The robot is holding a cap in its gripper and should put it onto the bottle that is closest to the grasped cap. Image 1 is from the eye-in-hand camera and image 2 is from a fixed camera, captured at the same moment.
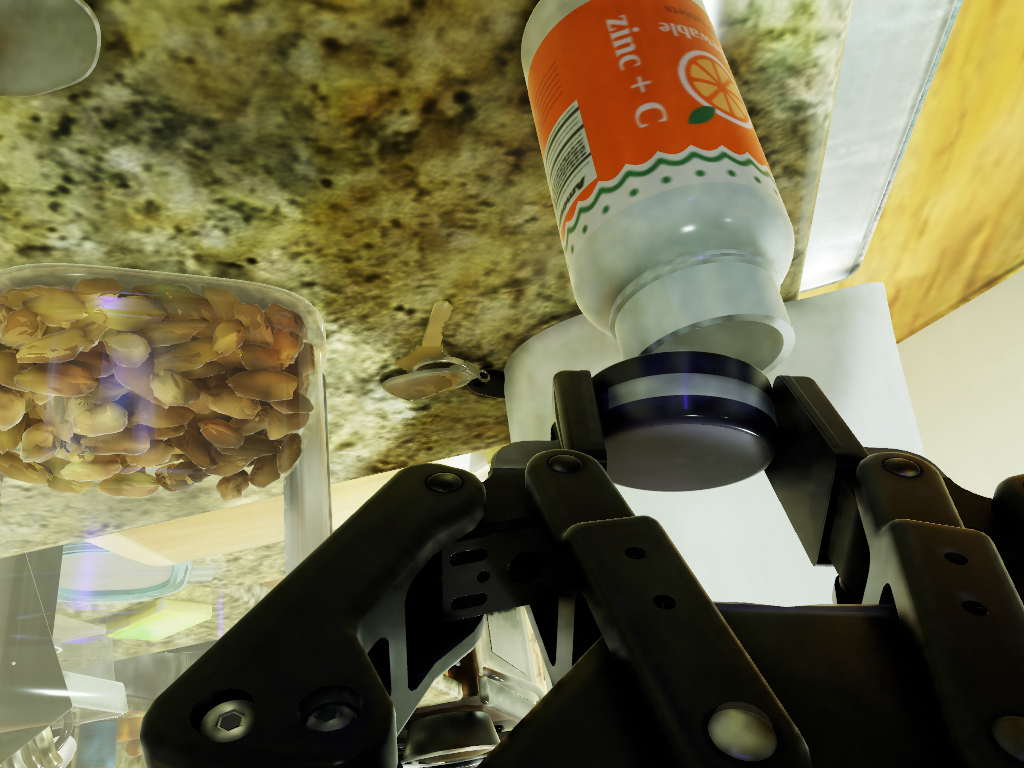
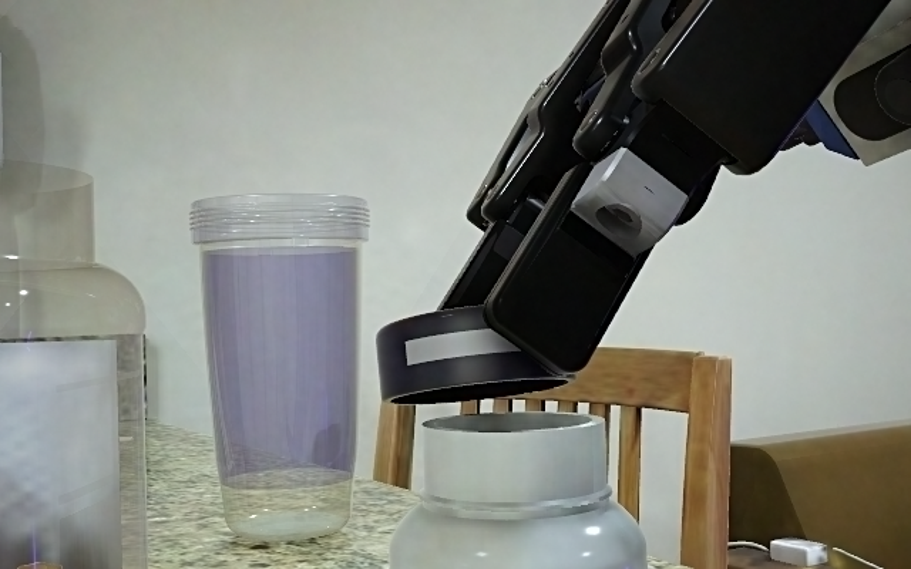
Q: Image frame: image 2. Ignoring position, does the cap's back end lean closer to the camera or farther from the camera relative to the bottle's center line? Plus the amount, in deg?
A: 10° farther

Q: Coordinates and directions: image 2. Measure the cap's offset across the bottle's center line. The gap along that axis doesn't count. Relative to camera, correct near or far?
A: Near

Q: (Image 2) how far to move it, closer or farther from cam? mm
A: closer, 6.6 mm
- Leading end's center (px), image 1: [674, 396]
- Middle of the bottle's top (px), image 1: [710, 361]
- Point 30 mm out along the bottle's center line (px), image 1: [750, 492]
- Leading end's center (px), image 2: [479, 392]
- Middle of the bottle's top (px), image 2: [513, 421]
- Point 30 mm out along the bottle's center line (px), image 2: [508, 268]
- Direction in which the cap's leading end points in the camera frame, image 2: [0.11, 0.98, -0.19]
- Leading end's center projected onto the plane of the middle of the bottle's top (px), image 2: [480, 418]
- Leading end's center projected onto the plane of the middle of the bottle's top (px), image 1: [668, 375]
